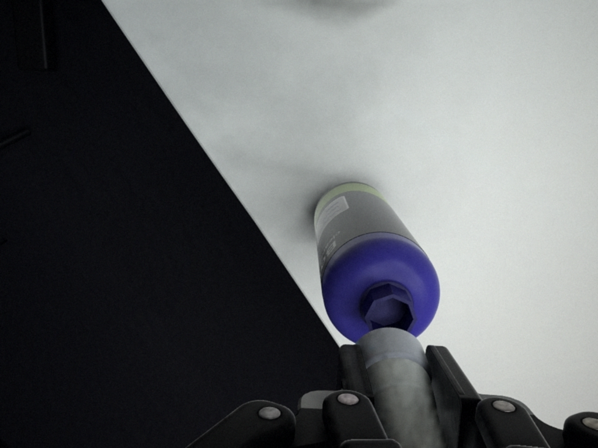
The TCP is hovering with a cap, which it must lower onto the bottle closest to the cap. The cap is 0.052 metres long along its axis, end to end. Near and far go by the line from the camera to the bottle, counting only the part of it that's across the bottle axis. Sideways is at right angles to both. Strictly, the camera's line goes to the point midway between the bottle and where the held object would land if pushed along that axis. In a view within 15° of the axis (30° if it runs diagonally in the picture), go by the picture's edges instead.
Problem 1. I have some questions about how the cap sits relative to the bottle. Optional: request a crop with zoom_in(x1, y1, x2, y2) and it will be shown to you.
zoom_in(240, 198, 490, 448)
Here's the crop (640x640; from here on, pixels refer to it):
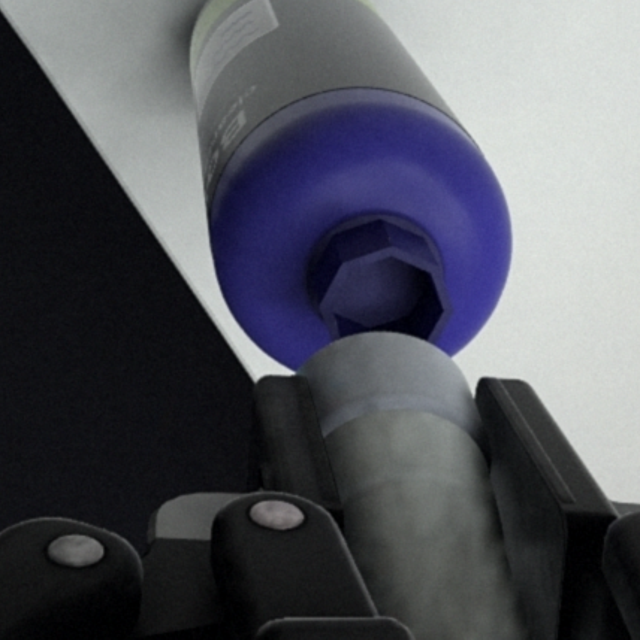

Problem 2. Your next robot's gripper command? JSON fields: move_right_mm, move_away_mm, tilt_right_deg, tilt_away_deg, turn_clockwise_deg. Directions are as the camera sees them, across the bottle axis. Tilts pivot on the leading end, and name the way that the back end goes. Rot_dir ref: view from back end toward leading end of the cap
{"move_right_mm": 6.2, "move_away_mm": -1.3, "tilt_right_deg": 3, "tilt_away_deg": -5, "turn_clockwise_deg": 0}

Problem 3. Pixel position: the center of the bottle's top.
(386, 308)

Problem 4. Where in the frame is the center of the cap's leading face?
(375, 411)

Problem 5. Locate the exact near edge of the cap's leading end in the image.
(347, 334)

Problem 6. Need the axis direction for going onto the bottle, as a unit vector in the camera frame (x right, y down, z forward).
[0.00, -0.26, 0.96]

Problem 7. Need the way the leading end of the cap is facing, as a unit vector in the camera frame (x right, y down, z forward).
[0.01, -0.36, 0.93]

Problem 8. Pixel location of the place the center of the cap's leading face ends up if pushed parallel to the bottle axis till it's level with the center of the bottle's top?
(349, 328)

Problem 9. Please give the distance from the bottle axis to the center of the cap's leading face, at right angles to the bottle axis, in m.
0.006 m
